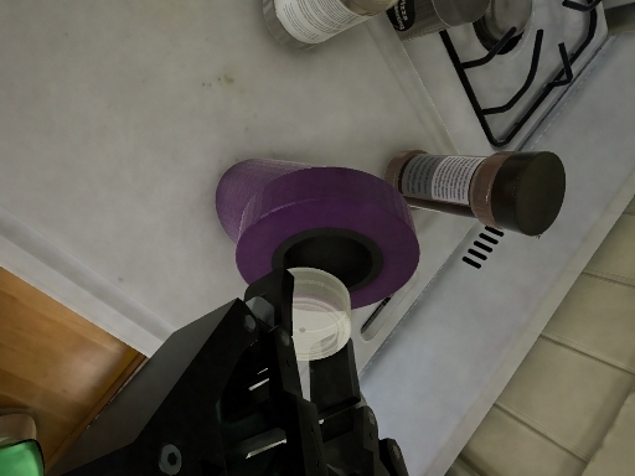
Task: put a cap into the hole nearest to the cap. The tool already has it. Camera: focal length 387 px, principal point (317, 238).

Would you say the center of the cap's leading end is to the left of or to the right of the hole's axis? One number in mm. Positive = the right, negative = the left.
-11.5
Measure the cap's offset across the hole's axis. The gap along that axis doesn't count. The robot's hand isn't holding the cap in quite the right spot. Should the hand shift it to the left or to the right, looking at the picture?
It should shift it to the right.
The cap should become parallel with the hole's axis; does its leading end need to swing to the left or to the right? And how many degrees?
Left, 2°
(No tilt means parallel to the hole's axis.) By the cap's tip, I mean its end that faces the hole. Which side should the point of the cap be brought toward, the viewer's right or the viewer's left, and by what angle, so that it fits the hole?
The viewer's left, 2°
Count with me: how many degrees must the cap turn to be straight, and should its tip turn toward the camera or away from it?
12 degrees, toward the camera.
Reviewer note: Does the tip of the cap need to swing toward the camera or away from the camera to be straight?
The tip needs to swing 12° toward the camera.
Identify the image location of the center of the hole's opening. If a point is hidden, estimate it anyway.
(327, 265)
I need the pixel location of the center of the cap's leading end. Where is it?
(304, 301)
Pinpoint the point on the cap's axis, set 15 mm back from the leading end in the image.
(302, 325)
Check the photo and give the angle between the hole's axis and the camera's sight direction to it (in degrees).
53°
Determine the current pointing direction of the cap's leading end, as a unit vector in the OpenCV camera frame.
[0.03, -0.59, 0.81]
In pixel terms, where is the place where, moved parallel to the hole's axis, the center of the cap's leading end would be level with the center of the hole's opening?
(305, 264)
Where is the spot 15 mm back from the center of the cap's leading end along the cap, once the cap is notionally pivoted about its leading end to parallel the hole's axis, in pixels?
(304, 330)
